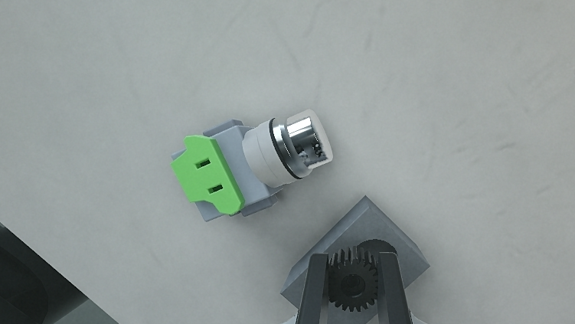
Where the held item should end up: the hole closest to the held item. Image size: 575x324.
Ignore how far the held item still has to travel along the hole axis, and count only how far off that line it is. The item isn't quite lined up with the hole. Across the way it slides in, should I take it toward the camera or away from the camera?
away
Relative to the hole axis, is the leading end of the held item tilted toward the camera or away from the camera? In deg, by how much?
2 degrees away
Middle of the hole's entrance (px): (374, 262)
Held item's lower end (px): (352, 270)
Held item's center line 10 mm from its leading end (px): (353, 283)
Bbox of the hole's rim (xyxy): [349, 239, 399, 285]
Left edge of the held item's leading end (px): (327, 273)
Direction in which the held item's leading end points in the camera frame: [0.02, -0.11, 0.99]
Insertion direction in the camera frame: [0.01, -0.16, 0.99]
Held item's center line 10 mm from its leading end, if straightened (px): (353, 284)
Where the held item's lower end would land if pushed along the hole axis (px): (352, 257)
